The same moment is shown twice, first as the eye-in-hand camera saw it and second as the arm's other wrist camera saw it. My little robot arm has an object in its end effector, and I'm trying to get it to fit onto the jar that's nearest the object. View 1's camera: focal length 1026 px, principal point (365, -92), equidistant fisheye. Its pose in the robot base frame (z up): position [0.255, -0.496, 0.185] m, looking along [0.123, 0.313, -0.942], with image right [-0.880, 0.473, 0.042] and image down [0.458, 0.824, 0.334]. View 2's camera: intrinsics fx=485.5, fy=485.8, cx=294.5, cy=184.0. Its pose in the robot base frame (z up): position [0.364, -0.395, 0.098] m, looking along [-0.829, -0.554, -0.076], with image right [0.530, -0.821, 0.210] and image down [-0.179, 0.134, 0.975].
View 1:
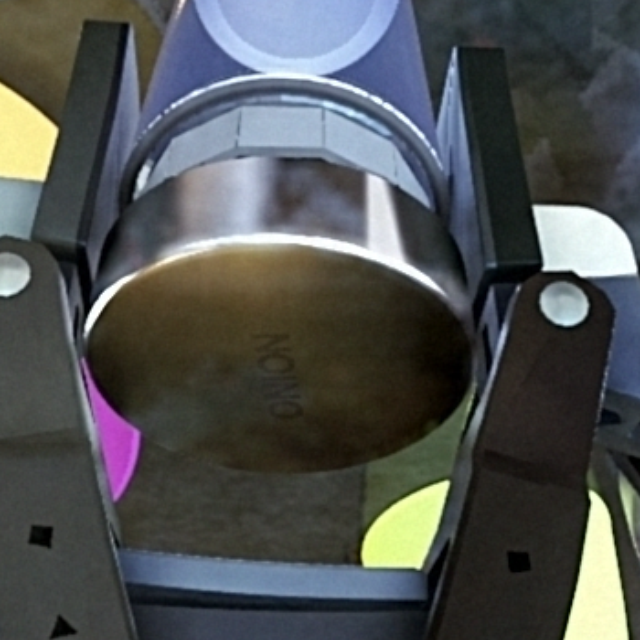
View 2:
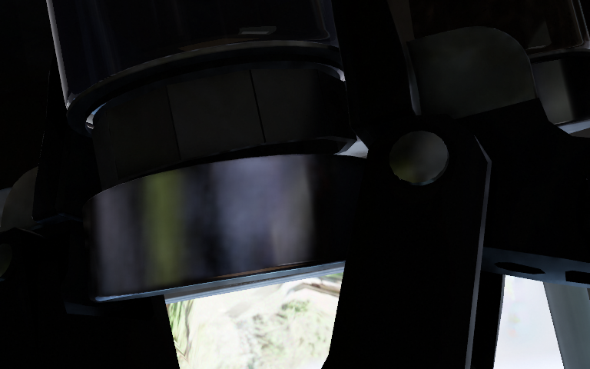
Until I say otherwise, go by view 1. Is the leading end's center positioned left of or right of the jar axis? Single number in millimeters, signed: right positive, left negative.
0.1
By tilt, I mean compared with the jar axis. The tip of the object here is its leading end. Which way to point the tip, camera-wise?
Away from the camera.
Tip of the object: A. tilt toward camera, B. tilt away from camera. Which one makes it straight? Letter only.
B
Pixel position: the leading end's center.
(281, 292)
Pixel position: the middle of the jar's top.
(281, 271)
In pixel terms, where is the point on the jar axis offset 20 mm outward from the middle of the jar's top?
(277, 389)
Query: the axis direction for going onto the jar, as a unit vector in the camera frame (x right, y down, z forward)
[-0.04, -0.33, 0.94]
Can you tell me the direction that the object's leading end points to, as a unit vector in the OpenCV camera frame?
[-0.03, -0.45, 0.89]
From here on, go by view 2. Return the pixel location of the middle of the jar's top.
(234, 170)
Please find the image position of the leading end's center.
(239, 195)
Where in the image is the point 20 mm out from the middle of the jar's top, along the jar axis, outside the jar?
(261, 301)
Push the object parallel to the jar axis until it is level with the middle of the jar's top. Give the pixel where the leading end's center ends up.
(233, 170)
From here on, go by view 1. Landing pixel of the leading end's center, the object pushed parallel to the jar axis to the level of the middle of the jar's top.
(282, 271)
